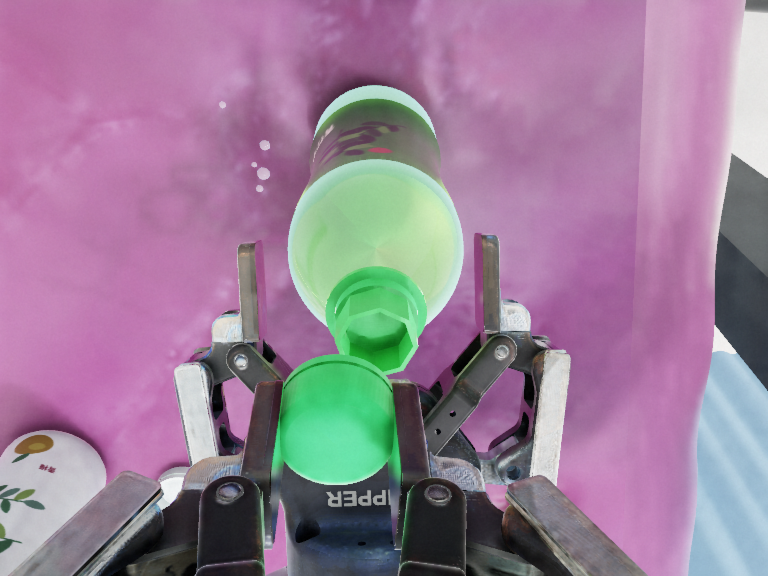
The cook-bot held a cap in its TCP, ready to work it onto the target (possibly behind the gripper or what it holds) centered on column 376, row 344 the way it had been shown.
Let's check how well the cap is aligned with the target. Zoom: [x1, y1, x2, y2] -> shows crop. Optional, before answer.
[230, 240, 530, 540]
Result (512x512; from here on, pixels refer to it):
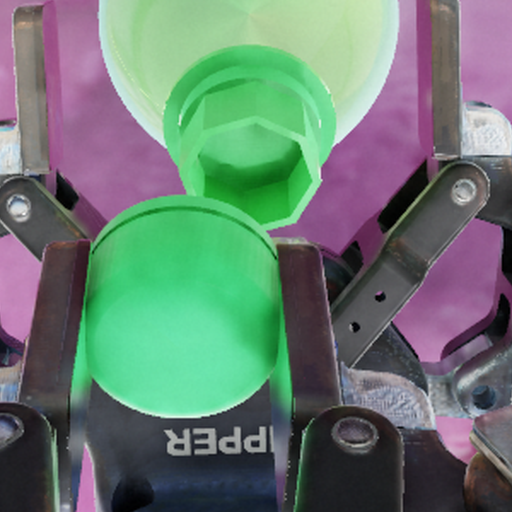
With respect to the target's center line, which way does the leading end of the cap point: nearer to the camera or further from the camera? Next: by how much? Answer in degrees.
1 deg nearer
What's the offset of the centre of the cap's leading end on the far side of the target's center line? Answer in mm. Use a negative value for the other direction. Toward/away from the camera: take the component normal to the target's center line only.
0
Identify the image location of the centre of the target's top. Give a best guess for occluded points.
(250, 177)
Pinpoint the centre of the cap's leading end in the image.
(184, 275)
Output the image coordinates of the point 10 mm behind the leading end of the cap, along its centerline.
(181, 318)
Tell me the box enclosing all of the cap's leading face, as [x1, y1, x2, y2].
[86, 194, 282, 350]
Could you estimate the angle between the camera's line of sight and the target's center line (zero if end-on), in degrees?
32
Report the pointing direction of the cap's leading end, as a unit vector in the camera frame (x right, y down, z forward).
[-0.02, -0.49, 0.87]
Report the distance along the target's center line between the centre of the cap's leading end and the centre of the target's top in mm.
29 mm
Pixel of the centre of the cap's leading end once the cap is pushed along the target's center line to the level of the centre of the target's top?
(191, 174)
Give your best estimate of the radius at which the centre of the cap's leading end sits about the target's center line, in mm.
10
